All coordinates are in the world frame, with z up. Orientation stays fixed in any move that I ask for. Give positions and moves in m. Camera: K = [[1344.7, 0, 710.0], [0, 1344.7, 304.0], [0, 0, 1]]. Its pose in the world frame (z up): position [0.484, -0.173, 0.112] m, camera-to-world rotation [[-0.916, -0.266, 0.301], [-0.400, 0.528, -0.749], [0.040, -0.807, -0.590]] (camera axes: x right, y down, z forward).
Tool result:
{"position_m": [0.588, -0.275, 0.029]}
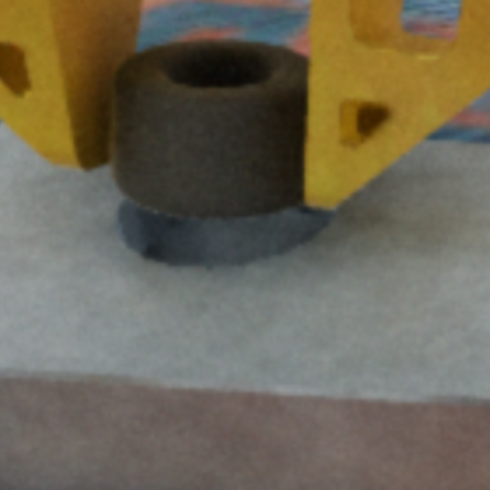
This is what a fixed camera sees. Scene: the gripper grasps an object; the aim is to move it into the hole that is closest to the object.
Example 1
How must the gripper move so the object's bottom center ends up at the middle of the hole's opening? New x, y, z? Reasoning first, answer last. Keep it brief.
Now at [0.588, -0.275, 0.029]
Move by [0.000, 0.000, -0.004]
x: 0.588 + 0.000 = 0.588
y: -0.275 + 0.000 = -0.275
z: 0.029 - 0.004 = 0.025
Final answer: [0.588, -0.275, 0.025]
